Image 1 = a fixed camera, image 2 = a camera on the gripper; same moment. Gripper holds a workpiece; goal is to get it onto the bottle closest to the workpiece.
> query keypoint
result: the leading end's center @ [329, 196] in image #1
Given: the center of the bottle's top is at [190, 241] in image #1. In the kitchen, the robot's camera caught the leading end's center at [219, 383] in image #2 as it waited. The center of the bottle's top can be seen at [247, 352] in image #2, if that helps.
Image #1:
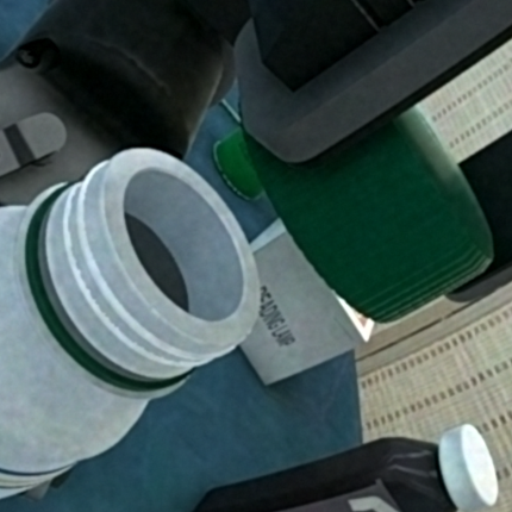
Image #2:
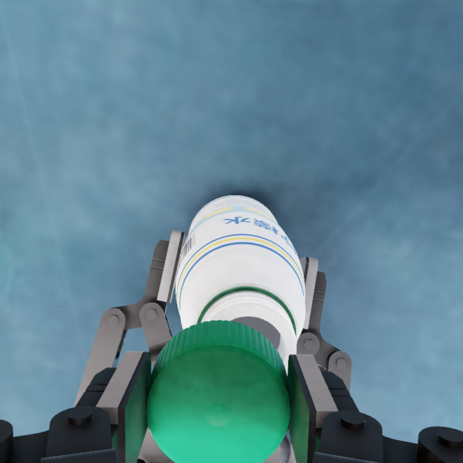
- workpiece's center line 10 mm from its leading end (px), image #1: [385, 160]
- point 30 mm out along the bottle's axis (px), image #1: [356, 130]
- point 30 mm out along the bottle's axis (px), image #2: [252, 396]
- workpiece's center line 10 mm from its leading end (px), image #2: [218, 400]
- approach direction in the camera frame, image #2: [-0.02, -0.19, 0.98]
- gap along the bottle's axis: 19.5 mm
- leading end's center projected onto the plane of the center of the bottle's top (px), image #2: [219, 356]
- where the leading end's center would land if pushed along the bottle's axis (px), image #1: [231, 256]
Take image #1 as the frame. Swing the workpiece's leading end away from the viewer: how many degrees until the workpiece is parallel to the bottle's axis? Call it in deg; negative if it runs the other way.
0.3
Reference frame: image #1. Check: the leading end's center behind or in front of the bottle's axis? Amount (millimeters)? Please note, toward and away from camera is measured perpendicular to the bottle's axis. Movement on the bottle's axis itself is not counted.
8.2 mm behind
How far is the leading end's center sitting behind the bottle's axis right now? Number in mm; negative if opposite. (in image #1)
8.2
